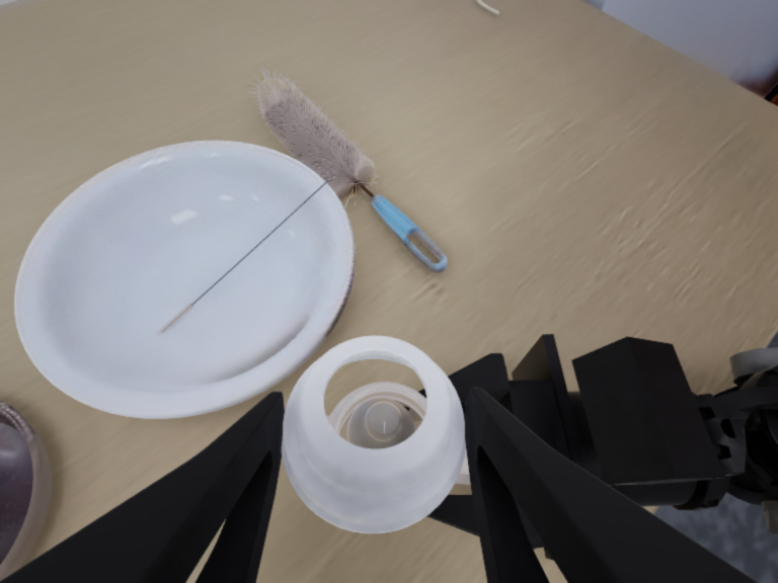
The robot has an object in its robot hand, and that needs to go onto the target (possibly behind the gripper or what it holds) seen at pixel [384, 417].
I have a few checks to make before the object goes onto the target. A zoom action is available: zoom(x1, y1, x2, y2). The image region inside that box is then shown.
zoom(220, 230, 540, 550)
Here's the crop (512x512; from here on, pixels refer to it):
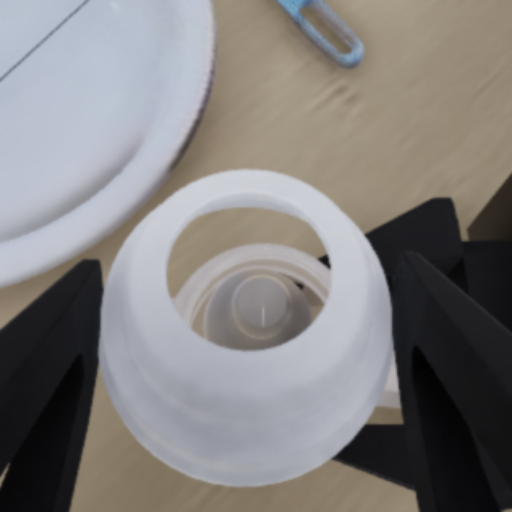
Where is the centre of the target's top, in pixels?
[263, 301]
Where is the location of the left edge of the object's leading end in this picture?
[101, 320]
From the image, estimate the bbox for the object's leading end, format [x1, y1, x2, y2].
[99, 195, 390, 487]
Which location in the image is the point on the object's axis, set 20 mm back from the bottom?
[249, 275]
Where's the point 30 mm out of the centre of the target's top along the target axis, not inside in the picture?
[271, 261]
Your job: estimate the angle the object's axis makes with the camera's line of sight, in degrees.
20 deg
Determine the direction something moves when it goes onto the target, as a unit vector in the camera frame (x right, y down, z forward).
[-0.05, 0.48, 0.88]
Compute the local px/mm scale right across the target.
5.1
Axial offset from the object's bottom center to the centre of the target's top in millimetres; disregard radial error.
Can't tell exactly when looking along the axis: roughly 2 to 17 mm. A look from the side would help.
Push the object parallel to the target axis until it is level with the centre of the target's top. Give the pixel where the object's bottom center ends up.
[245, 331]
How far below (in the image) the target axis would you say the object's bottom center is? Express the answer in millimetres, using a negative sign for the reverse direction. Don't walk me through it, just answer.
5.7
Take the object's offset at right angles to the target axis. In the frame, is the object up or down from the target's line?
It's down from the line in the frame.
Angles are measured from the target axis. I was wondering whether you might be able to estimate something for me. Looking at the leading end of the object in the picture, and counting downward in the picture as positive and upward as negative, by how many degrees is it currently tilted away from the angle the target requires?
+10°
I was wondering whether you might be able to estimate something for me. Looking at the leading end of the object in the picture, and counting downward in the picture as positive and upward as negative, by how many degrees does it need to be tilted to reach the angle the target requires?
-10°
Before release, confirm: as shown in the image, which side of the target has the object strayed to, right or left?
Left
